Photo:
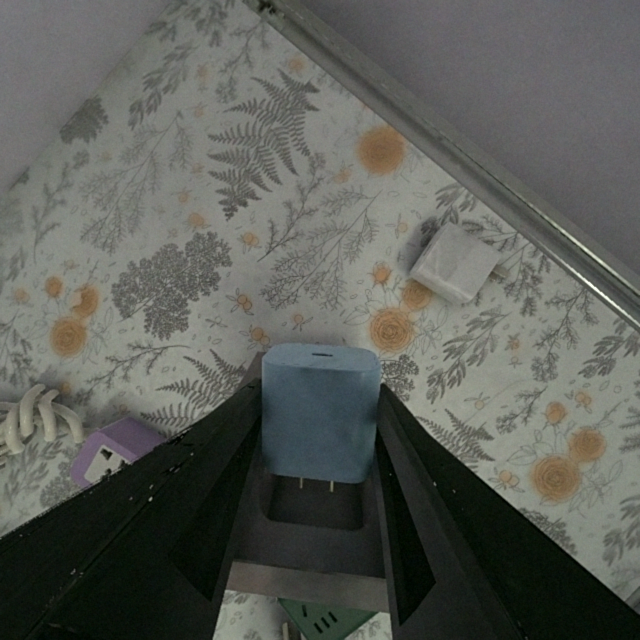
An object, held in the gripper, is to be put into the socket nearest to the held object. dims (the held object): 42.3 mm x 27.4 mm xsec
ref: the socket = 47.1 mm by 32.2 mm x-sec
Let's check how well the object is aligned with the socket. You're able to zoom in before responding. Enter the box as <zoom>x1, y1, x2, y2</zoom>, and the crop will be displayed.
<zoom>120, 290, 460, 630</zoom>
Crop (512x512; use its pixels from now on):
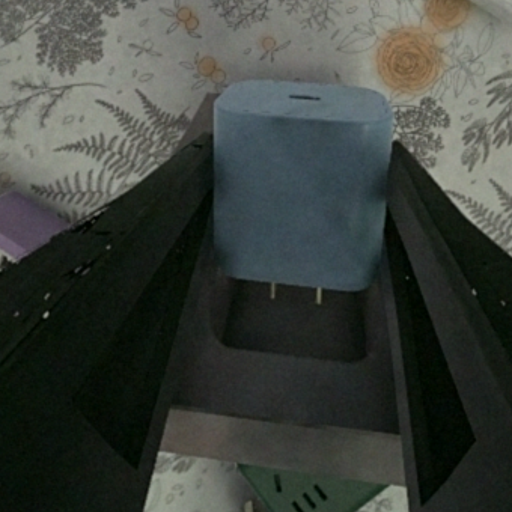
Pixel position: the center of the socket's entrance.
(296, 284)
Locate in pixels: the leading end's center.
(295, 293)
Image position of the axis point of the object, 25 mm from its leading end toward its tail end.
(299, 213)
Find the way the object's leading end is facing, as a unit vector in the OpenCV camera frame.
[-0.04, 0.98, 0.17]
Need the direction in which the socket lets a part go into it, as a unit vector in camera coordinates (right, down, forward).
[-0.03, 0.88, 0.47]
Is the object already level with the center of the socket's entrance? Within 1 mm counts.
Yes
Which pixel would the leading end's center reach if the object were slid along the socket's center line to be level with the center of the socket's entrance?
(295, 295)
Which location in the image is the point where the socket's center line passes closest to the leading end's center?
(296, 282)
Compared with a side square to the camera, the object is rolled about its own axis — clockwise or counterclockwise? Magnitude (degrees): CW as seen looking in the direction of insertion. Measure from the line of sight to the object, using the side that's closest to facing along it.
4° clockwise
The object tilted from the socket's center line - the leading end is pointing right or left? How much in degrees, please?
1° left
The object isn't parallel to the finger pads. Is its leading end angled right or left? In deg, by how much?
0°
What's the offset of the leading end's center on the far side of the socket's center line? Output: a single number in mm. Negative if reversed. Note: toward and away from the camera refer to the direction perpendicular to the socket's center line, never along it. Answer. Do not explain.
-2.8
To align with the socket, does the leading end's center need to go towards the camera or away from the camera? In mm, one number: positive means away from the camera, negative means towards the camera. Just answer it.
+2.8
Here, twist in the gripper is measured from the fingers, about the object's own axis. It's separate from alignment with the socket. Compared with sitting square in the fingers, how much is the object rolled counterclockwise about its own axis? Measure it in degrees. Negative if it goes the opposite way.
-1
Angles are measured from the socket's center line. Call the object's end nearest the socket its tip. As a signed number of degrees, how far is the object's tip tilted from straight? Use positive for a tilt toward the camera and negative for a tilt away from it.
+18°
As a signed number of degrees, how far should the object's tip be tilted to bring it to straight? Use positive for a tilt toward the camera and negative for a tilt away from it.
-18°
